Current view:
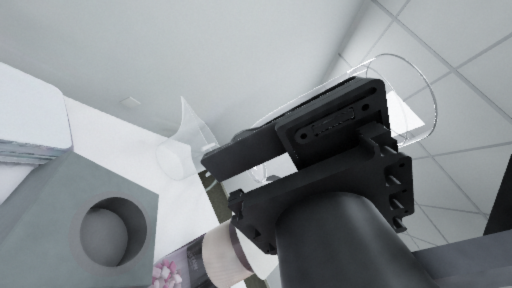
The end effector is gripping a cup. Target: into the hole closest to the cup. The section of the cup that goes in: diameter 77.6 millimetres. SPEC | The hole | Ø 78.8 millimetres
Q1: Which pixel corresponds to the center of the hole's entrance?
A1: x=119, y=227
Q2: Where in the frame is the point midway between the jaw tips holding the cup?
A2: x=256, y=156
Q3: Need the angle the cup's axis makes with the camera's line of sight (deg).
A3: 68
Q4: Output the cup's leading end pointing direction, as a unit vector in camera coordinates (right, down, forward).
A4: [-0.86, 0.40, 0.30]
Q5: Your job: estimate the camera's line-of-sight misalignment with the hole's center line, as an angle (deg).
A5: 46
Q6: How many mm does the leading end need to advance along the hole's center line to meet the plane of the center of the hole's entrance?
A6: 177 mm
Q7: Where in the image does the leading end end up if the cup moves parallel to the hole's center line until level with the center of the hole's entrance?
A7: x=119, y=232
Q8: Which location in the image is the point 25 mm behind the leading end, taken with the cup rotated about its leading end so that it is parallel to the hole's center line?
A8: x=269, y=150
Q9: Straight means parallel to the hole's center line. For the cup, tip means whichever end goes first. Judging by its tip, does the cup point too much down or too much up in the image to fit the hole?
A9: up
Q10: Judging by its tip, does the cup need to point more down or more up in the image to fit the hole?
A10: down
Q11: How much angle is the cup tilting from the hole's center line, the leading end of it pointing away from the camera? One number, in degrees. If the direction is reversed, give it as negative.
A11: 21
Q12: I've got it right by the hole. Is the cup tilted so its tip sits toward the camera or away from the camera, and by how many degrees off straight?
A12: Tip away from the camera, 21°
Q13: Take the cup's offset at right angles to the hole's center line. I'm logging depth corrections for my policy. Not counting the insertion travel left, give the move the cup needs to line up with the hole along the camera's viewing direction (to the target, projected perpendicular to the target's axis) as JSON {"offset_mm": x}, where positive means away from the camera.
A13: {"offset_mm": 3}
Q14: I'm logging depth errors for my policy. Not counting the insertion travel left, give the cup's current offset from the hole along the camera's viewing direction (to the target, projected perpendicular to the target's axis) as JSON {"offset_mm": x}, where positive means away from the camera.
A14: {"offset_mm": -3}
